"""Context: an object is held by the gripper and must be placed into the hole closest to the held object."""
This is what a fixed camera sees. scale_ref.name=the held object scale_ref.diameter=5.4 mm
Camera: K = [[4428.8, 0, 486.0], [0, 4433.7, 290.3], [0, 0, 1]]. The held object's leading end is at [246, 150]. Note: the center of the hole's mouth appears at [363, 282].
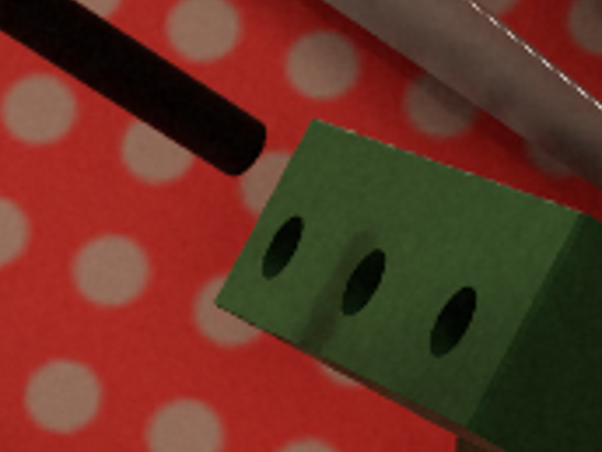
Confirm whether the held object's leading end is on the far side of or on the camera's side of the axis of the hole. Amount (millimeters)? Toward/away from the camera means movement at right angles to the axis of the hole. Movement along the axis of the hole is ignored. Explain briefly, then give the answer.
Leading end at [246, 150], hole at [363, 282]
Gap along the axis ≈ 13.7 mm
Pushed straight in, it lands at [379, 224]
Its miss has a component of 14.1 px away from the camera
Scale that way ≈ 4.52 px/mm
Offset = 14.1 / 4.52 = 3.1 mm
Final answer: Far side, 3.1 mm
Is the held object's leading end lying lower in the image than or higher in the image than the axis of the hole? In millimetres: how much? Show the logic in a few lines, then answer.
Leading end at [246, 150], hole at [363, 282]
Gap along the axis ≈ 13.7 mm
Pushed straight in, it lands at [379, 224]
Its miss has a component of 59.0 px up in the image
Scale that way ≈ 11.86 px/mm
Offset = 59.0 / 11.86 = 5.0 mm
Final answer: Higher, 5.0 mm
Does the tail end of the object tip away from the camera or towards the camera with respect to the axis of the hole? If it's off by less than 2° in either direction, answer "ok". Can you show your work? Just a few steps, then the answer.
If it were straight, the object would be seen about 70° from end-on
It's seen about 62° from end-on
Its tail end leans 70 - 62 = 8° towards the camera, so its leading end points away from the camera
Final answer: Towards
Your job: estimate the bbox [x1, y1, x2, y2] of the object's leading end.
[225, 121, 268, 178]
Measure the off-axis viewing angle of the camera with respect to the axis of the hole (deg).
67°
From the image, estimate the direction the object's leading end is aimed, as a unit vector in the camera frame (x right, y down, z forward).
[0.72, 0.46, 0.52]
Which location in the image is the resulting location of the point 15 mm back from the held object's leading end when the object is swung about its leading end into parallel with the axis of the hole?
[97, 66]
